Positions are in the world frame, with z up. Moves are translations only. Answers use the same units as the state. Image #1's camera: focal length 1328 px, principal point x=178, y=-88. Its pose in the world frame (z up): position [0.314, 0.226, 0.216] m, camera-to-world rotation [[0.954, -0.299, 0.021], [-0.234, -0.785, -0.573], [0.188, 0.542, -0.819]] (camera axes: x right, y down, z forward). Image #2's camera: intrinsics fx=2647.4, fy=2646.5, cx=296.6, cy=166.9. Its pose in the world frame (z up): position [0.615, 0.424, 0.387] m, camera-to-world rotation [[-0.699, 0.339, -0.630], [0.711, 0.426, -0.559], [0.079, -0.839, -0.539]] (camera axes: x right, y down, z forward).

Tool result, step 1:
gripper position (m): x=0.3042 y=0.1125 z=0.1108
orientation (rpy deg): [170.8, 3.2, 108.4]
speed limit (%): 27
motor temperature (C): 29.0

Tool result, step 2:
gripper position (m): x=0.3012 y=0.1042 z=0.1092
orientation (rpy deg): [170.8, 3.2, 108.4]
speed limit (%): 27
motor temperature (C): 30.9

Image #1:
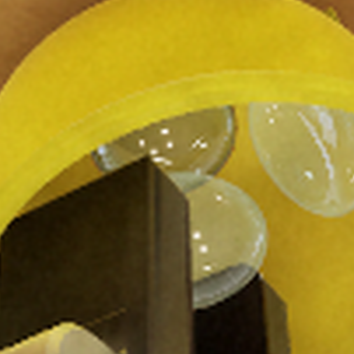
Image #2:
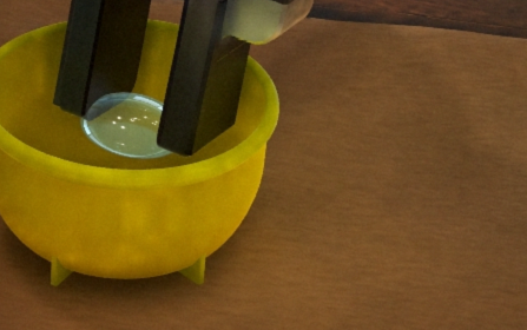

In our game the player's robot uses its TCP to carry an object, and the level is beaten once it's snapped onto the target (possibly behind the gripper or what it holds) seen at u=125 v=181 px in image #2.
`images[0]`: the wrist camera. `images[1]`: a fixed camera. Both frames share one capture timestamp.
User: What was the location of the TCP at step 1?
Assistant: x=0.3042 y=0.1125 z=0.1108
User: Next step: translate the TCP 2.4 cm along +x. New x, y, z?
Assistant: x=0.3252 y=0.1042 z=0.1092
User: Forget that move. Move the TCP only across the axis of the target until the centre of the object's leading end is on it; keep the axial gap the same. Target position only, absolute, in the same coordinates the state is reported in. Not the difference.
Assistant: x=0.3020 y=0.1043 z=0.1092
